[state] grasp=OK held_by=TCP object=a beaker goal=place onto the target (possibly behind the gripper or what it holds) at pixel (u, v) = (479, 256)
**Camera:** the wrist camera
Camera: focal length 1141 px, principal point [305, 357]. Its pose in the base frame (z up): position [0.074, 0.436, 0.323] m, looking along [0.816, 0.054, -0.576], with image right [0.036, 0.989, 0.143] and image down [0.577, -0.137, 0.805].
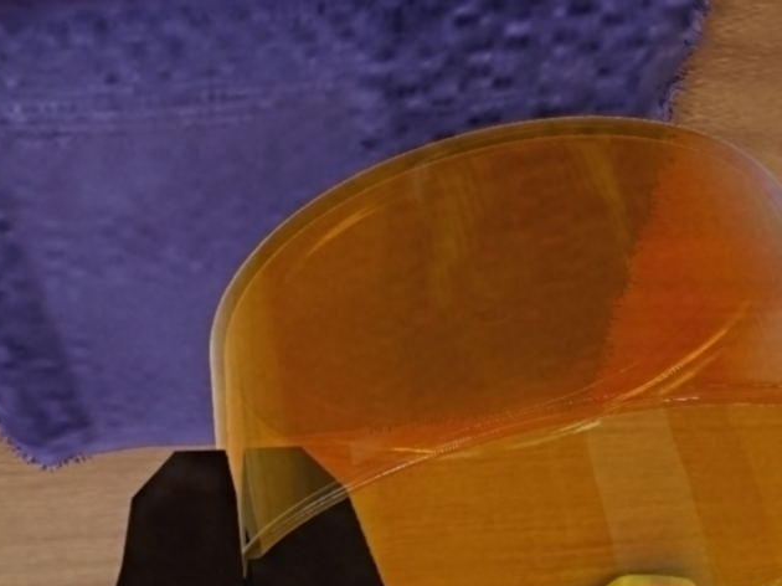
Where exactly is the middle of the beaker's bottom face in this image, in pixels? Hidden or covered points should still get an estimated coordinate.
[494, 310]

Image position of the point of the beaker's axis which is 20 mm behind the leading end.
[528, 435]

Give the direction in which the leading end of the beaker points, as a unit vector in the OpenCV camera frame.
[-0.13, -0.84, 0.52]

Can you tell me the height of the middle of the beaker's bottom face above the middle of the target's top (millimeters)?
8.6

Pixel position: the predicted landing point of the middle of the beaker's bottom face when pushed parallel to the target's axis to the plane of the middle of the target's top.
[480, 263]

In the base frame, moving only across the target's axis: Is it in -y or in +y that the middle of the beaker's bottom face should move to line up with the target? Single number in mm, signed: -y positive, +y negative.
0.3

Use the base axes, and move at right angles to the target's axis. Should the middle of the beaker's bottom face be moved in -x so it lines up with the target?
Yes

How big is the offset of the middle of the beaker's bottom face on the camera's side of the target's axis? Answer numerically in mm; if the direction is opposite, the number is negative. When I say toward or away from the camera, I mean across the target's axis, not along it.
-1.6

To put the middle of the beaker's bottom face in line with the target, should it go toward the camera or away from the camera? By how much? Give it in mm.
1.6 mm toward

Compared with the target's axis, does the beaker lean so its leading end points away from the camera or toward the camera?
Toward

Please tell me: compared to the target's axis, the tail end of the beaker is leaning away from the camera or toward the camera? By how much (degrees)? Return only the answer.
3.6 deg away

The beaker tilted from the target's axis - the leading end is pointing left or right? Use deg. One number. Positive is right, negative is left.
1.8

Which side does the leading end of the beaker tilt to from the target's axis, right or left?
Right

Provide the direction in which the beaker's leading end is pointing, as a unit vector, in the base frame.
[-0.07, 0.01, -1.00]

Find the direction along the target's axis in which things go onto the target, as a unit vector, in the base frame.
[0.00, 0.00, -1.00]

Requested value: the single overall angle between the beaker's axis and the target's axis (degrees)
4.0
